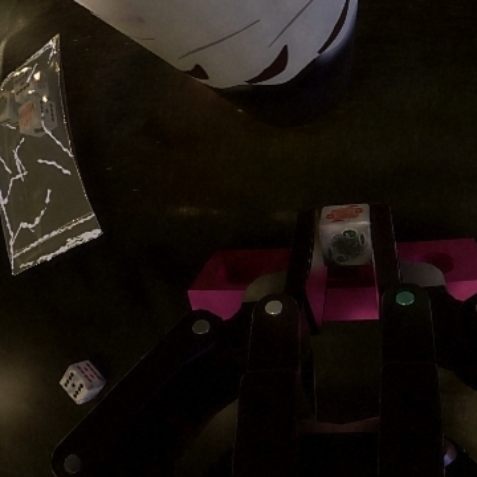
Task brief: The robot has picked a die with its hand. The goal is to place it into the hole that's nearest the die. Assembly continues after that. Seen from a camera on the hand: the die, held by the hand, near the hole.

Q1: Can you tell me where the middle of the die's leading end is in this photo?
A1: [349, 254]
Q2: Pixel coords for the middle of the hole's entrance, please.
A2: [333, 268]
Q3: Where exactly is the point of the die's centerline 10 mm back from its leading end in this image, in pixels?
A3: [346, 228]
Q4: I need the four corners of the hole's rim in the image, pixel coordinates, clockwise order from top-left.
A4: [312, 257], [358, 255], [357, 280], [306, 281]
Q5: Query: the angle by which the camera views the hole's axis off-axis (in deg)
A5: 61
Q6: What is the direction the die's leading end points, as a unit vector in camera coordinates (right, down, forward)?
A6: [0.11, 0.92, 0.36]
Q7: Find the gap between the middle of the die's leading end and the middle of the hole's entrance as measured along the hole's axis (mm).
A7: 8.5
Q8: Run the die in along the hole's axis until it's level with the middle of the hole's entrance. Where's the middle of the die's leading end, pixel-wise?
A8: [350, 276]
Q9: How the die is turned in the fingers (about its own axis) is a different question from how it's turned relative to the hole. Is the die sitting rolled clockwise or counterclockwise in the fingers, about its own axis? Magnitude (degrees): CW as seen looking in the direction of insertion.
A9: 1° clockwise
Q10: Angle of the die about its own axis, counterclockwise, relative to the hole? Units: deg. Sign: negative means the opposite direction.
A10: 0
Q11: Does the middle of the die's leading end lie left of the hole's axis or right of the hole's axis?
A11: Right
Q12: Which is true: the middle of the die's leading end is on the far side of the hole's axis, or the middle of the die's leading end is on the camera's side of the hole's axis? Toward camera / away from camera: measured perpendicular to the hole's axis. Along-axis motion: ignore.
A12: Camera's side
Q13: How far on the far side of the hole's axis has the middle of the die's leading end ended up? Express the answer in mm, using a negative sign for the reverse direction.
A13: -6.8
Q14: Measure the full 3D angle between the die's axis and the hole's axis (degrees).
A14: 2
